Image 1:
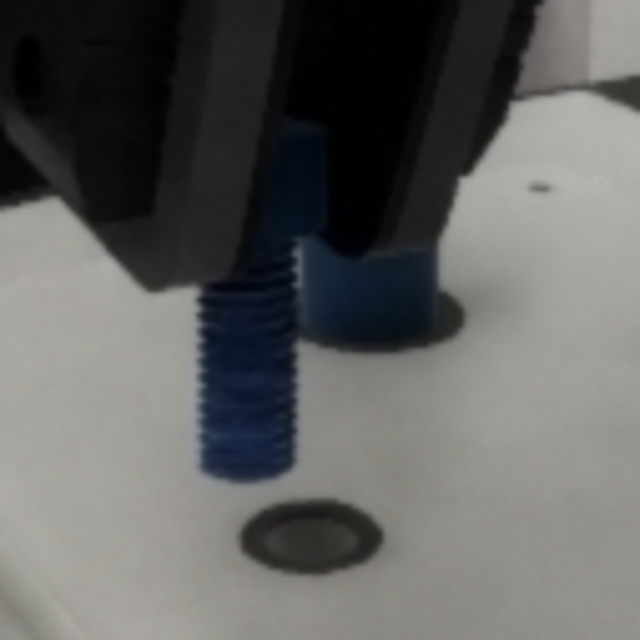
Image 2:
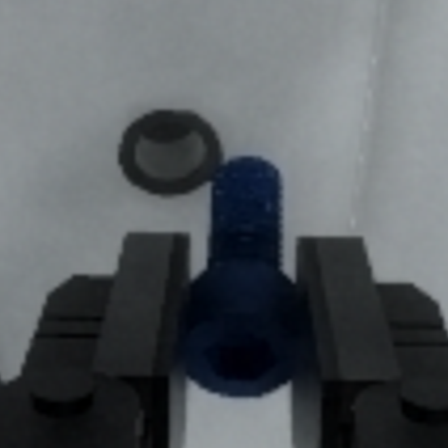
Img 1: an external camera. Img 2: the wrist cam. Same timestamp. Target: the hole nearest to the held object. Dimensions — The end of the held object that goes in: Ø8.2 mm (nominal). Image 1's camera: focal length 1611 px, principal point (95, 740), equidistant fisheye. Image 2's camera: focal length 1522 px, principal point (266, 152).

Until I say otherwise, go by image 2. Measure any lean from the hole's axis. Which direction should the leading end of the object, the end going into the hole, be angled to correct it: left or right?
left
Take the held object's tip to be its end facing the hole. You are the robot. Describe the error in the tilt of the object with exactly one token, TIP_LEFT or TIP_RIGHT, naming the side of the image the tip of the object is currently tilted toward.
TIP_RIGHT
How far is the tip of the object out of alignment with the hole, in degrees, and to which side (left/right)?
8 degrees, right
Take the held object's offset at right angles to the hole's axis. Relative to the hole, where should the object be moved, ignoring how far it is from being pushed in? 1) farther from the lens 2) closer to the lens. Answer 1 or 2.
1
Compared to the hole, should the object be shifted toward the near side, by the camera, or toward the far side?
Toward the far side, 1.7 mm.
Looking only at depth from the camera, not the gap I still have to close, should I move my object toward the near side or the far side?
Toward the far side.
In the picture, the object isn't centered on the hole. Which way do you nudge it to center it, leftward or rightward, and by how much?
Leftward, 8.6 mm
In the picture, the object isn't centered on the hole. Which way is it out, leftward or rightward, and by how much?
Rightward, 8.6 mm
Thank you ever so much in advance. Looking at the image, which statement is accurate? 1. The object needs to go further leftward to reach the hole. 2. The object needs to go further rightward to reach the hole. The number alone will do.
1
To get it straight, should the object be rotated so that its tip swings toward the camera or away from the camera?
Away from the camera
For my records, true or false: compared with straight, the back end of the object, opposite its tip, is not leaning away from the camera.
False
